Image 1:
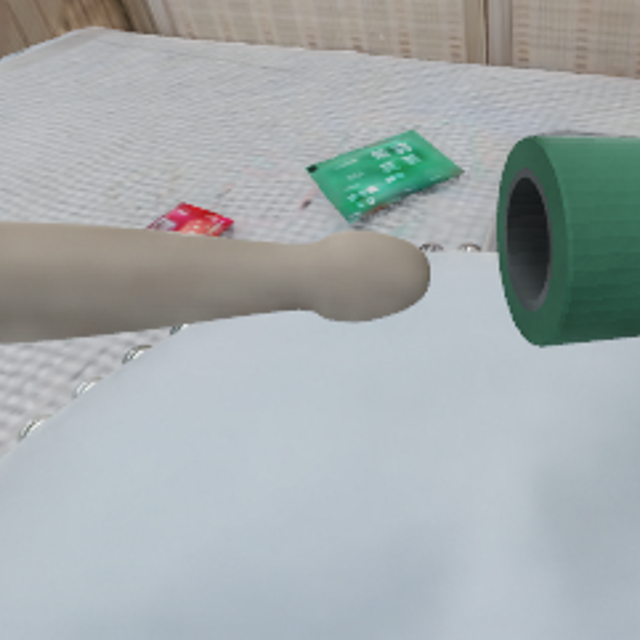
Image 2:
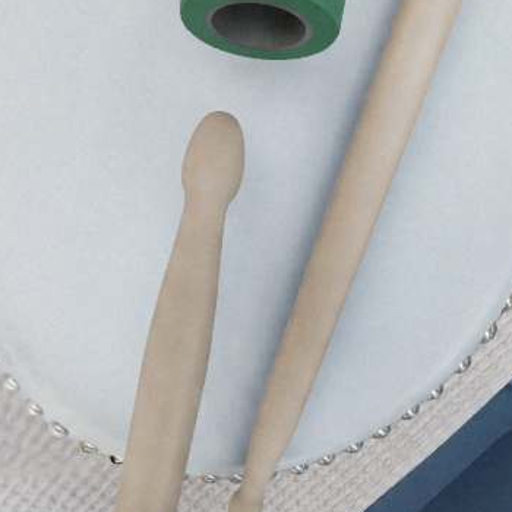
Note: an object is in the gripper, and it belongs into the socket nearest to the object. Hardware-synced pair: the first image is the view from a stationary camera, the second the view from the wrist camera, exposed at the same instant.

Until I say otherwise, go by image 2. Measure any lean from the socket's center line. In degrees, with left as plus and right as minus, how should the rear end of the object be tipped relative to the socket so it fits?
-3°

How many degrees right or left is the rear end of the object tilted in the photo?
3° left.

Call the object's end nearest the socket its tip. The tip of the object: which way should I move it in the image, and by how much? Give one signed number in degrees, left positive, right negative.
3°

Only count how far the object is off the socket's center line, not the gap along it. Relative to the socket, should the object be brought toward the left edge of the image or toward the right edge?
It should be brought toward the right edge.

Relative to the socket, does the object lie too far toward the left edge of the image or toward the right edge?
It lies too far toward the left edge.

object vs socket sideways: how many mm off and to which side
4.3 mm, left

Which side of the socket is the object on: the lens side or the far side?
the far side

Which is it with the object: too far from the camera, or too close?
Too far from the camera, 8.1 mm.

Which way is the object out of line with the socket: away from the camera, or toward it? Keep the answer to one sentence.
It is out of line away from the camera.
